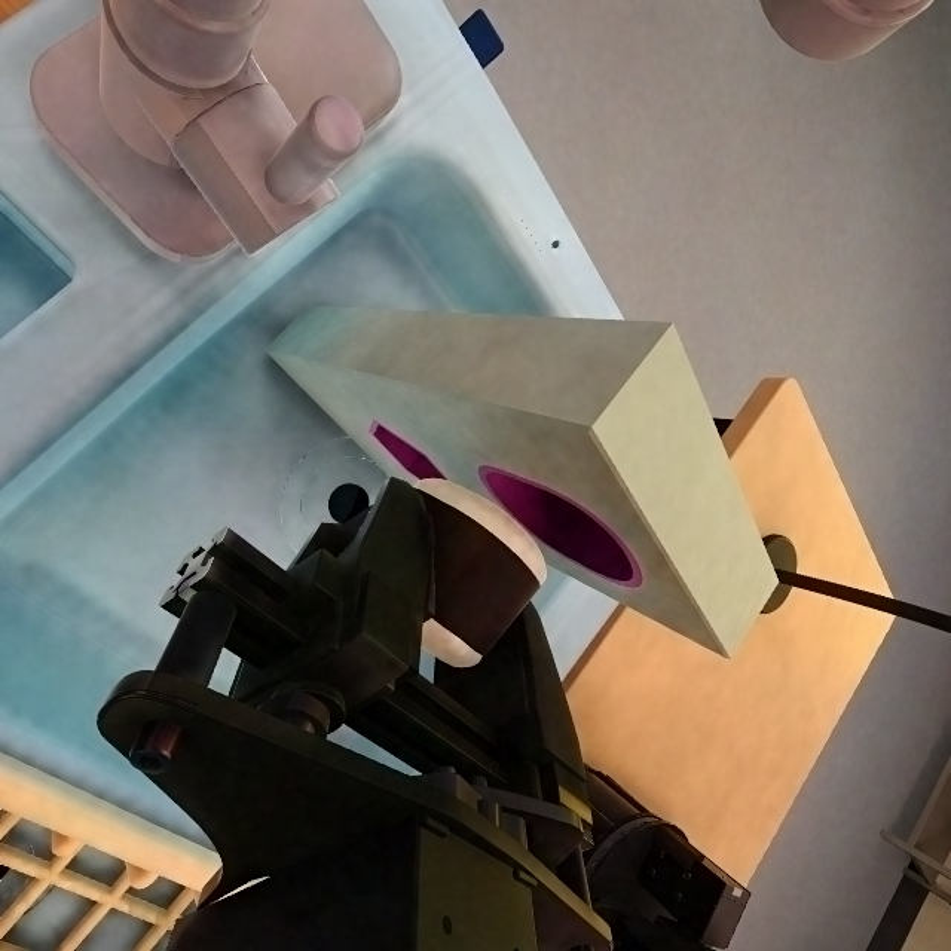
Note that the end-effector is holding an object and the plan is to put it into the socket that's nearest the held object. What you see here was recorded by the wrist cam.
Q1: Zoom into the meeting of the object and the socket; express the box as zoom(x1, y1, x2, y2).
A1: zoom(340, 310, 760, 730)
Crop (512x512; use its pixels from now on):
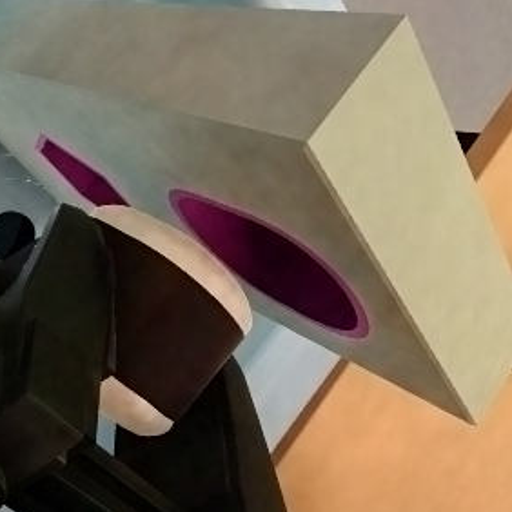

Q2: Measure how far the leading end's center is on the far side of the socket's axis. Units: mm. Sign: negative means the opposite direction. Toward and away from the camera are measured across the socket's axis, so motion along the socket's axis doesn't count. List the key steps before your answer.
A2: Leading end at (185, 249), socket at (266, 264)
Gap along the axis ≈ 8.3 mm
Pushed straight in, it lands at (211, 217)
Its miss has a component of 3.5 px closer to the camera
Scale that way ≈ 1.3 px/mm
Offset = 3.5 / 1.3 = 2.7 mm
Final answer: -2.7

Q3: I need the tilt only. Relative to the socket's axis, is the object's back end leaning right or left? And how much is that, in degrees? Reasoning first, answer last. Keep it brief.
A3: Leading end at (185, 249)
20 mm back along its center line: (121, 331)
If it were straight, that would be at (121, 330)
The difference has a component of 1.0 px right
At about 5.29 px/mm, that's 1.0 / 5.29 = 0.2 mm
Its back end leans asin(0.2 / 20) = 1° that way, so its leading end points left
Final answer: 1° right

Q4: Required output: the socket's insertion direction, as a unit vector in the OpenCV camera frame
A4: [0.62, -0.75, 0.24]
